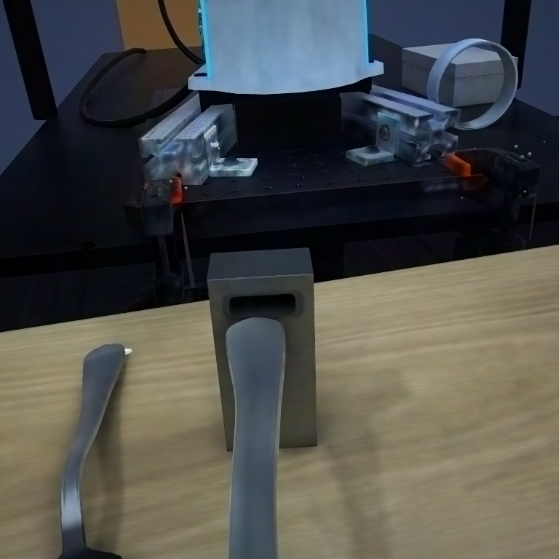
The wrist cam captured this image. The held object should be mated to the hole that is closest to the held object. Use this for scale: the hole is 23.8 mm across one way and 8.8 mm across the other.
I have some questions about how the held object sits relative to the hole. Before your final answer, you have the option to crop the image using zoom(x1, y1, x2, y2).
zoom(130, 260, 370, 500)
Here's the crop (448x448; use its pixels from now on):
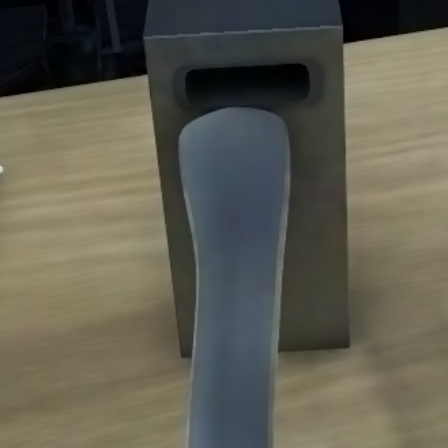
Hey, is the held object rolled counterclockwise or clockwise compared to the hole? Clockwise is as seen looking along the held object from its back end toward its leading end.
Counterclockwise
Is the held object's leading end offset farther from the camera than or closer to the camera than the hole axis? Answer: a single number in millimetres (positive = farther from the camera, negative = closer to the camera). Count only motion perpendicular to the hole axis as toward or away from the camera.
4.2
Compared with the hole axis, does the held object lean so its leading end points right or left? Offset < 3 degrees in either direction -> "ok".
ok
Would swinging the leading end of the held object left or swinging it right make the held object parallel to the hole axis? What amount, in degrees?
Right, 1 degree
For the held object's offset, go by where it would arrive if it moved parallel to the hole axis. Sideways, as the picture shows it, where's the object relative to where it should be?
Too far left
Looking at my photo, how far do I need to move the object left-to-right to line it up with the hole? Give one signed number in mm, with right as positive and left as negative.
+2.8 mm
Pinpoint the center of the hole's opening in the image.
(247, 86)
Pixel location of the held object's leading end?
(233, 113)
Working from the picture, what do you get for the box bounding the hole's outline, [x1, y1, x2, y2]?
[183, 62, 310, 108]
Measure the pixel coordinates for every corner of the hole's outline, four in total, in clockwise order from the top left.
(183, 69), (309, 62), (310, 101), (187, 108)
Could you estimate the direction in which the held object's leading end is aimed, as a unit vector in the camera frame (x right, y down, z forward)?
[-0.04, -0.47, 0.88]
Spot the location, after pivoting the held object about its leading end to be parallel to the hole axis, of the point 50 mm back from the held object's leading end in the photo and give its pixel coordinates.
(232, 289)
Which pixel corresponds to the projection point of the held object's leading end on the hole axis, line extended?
(247, 94)
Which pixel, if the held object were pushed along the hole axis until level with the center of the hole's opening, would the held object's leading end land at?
(233, 104)
